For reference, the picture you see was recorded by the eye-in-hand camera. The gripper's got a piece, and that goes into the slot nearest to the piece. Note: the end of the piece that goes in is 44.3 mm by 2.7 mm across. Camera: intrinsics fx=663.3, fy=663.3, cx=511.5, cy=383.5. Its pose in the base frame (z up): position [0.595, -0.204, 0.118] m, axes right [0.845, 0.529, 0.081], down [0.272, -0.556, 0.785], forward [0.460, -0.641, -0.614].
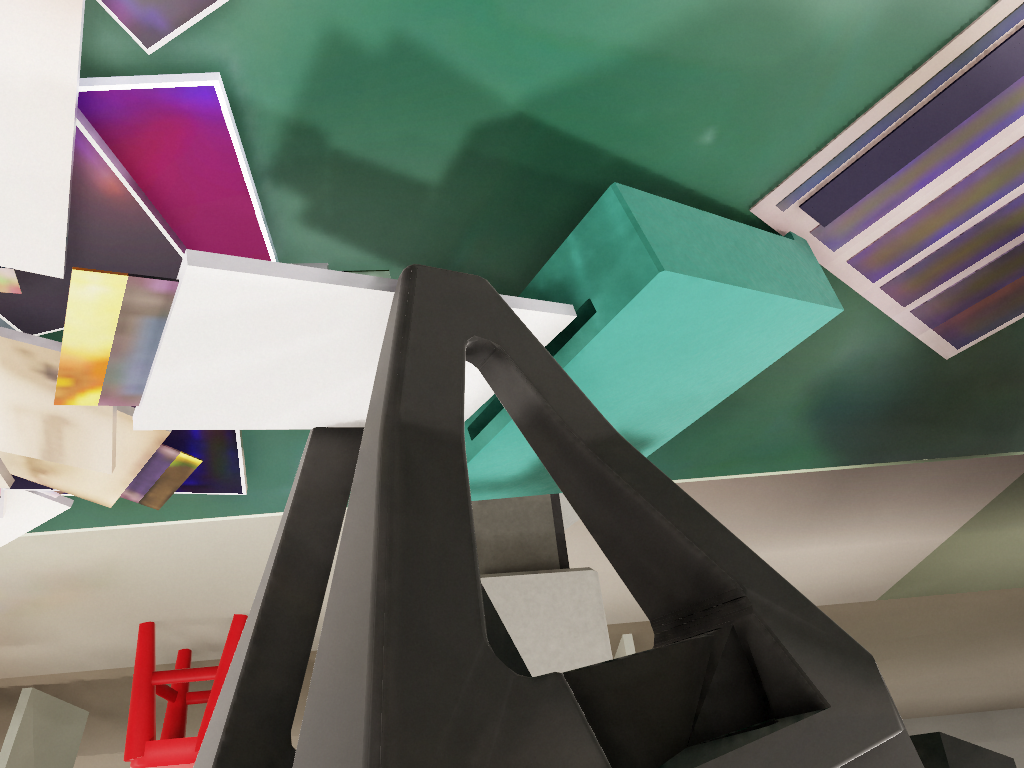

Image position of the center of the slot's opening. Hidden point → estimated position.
[524, 376]
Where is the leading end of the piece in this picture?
[509, 373]
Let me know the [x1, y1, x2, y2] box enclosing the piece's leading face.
[455, 306, 576, 427]
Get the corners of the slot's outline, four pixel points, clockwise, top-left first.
[589, 297], [596, 311], [471, 441], [467, 427]
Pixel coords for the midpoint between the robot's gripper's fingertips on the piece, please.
[390, 351]
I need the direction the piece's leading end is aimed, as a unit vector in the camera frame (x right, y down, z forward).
[0.79, 0.04, 0.61]
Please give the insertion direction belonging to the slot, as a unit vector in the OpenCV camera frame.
[0.79, 0.04, 0.62]
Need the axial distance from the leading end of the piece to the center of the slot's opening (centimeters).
0.15 cm
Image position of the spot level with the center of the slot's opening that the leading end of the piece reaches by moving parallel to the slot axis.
[515, 373]
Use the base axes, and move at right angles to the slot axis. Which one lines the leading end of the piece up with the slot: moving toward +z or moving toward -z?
+z
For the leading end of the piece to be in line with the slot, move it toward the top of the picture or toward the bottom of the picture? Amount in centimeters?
down, 0.05 cm
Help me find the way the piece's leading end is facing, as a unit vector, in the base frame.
[0.96, 0.01, -0.28]
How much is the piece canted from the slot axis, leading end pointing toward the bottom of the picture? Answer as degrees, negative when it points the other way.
0
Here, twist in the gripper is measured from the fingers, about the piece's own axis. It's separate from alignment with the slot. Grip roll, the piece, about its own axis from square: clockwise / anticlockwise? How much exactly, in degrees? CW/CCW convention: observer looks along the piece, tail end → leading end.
0°
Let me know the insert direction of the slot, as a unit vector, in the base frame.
[0.96, 0.00, -0.29]
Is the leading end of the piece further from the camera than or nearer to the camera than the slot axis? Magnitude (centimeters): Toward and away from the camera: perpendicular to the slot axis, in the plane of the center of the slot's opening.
further, 0.30 cm
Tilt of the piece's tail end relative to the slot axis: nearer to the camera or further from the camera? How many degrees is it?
further, 1°
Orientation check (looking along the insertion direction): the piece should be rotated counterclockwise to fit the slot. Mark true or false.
True
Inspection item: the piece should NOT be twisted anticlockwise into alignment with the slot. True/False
False
